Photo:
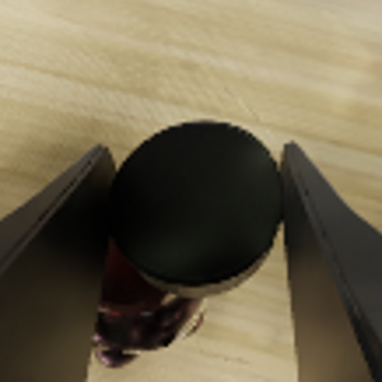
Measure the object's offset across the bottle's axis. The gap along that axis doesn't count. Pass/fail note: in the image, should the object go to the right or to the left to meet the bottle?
To the left
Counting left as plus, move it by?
18.0 mm
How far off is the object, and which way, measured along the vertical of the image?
4.4 mm toward the top
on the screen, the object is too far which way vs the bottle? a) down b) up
b
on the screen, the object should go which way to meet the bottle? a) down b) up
a
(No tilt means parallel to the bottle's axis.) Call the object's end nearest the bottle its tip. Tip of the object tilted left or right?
Right
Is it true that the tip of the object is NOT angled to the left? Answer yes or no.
yes
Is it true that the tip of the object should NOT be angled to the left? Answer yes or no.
no
